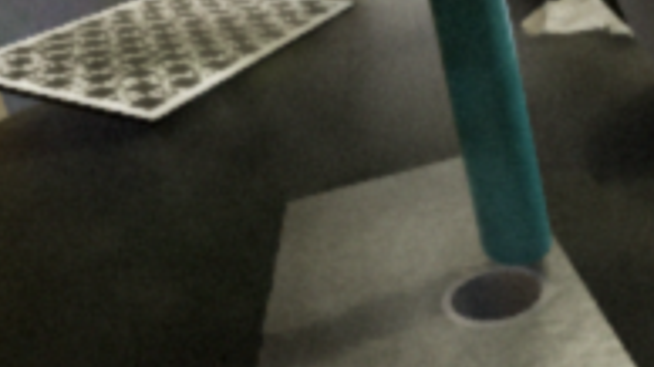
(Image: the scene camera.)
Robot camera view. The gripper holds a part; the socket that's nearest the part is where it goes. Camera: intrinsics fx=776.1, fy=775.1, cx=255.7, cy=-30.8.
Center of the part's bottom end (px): [517, 252]
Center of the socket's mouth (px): [495, 294]
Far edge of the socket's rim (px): [489, 272]
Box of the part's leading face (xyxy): [481, 233, 554, 271]
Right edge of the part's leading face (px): [553, 247]
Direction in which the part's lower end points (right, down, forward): [0.23, 0.96, 0.14]
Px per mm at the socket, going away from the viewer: 5.7
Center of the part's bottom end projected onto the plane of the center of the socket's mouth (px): [521, 264]
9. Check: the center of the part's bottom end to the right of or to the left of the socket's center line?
Right
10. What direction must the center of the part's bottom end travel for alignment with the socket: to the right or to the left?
Left
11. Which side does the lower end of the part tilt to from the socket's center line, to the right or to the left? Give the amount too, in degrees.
Left, 5°
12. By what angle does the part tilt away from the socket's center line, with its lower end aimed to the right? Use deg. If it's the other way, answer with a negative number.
-5
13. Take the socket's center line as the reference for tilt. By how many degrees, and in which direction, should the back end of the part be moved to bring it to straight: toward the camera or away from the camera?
4°, away from the camera
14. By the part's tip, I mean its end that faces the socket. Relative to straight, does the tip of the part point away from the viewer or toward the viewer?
away
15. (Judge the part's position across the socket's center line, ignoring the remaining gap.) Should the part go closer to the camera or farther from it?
Closer
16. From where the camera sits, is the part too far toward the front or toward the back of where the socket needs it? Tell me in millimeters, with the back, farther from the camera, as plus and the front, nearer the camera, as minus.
+4.6 mm
